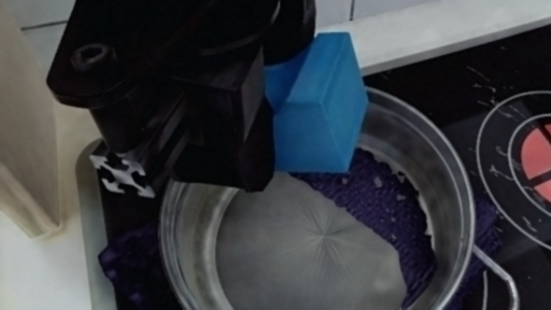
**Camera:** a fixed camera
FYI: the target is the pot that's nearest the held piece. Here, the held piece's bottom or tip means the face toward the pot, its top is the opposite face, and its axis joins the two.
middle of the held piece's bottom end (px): [263, 134]
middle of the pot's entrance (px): [326, 196]
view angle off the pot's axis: 28°
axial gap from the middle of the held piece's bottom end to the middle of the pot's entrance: 15.2 mm
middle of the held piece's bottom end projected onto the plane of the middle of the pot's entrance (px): [265, 160]
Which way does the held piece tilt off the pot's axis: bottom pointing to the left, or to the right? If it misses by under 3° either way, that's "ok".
right
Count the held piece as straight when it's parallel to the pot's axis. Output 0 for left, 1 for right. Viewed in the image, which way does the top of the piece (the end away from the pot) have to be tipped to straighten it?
1
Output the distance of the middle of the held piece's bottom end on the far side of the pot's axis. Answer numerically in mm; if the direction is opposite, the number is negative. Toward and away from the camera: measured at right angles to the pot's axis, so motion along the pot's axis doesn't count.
14.8
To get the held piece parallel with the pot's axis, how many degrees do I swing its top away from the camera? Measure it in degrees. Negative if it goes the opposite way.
-11
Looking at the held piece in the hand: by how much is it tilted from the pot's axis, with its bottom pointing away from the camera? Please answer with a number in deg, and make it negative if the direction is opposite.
-11
